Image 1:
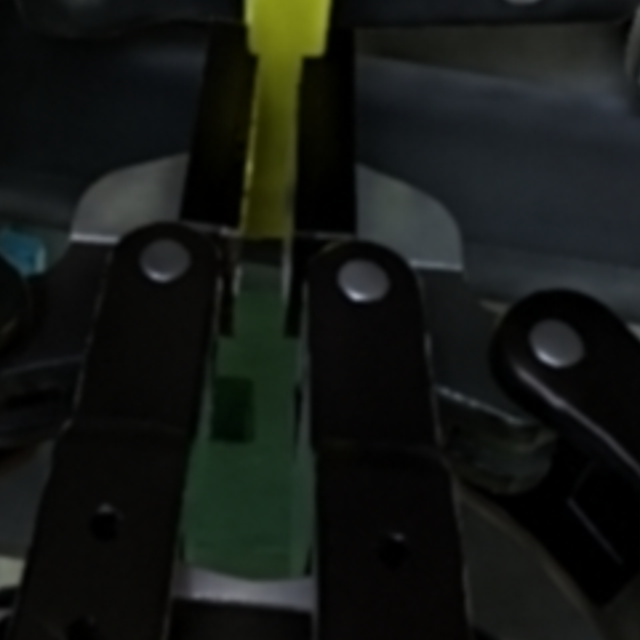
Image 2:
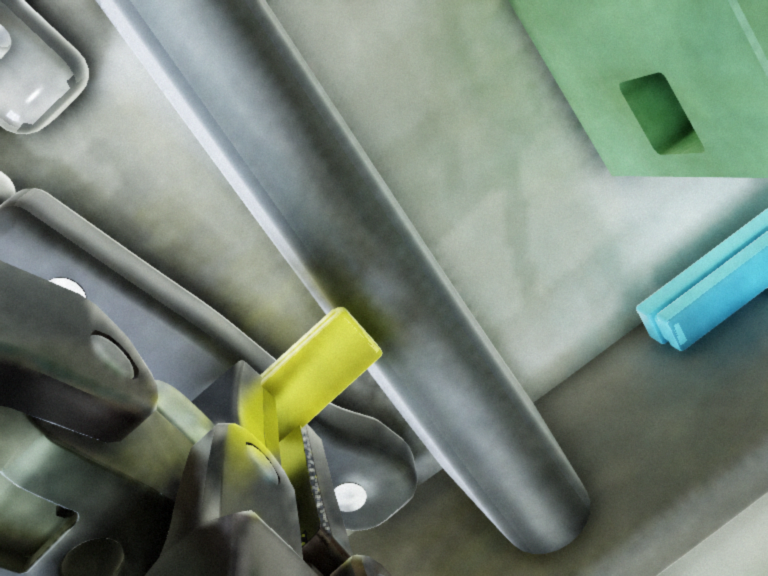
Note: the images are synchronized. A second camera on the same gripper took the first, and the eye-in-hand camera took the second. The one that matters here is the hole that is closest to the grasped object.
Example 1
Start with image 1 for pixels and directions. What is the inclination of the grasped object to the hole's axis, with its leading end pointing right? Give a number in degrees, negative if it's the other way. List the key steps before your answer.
Leading end at [269, 214]
30 mm back along its center line: [281, 75]
If it were straight, that would be at [306, 71]
The difference has a component of 22.5 px left
At about 7.32 px/mm, that's 22.5 / 7.32 = 3.1 mm
Its back end leans asin(3.1 / 30) = 6° that way, so its leading end points right
Answer: 6
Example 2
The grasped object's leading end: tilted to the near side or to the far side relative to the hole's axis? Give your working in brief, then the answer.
If it were straight, the grasped object would be seen about 43° from end-on
It's seen about 39° from end-on
Its back end leans 43 - 39 = 4° to the near side, so its leading end points to the far side
Answer: far side
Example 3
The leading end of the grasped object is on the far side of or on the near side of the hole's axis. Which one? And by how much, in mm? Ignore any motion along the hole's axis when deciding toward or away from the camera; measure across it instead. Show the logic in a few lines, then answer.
Image 1: leading end at [269, 214], hole at [219, 407]
Image 2: leading end at [361, 326], hole at [659, 116]
Let g be the gap along the axis, d the offset away from image 1's camera, and s the offset to the right in image 1
s ≈ 0.1 mm
In image 1 it looks 30.9 mm out along the axis: 0.53 g + 0.85 d = 30.9
In image 2 it looks 53.0 mm out along the axis: 0.9 g + 0.39 d - 0.19 s = 53.0
Solving: g = 59.1 mm, d = -0.5 mm
Answer: near side, 0.5 mm
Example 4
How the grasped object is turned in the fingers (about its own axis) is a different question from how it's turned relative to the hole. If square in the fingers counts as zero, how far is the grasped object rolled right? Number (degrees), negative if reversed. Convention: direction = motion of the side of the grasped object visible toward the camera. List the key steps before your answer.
Across its leading end, its midline runs from [239, 215] to [298, 214]
Square in the fingers, that would run from [239, 212] to [299, 217]
So it's rolled about 8° right
Answer: 8
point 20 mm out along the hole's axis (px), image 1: [233, 351]
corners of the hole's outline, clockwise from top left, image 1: [184, 372], [254, 378], [255, 443], [181, 437]
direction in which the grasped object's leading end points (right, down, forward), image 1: [-0.02, 0.65, 0.76]
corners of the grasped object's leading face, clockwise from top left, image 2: [340, 301], [377, 343], [385, 353], [344, 308]
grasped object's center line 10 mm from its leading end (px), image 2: [315, 368]
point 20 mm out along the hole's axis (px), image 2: [559, 187]
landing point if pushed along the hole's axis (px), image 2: [660, 116]
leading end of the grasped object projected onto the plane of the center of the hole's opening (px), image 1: [219, 408]
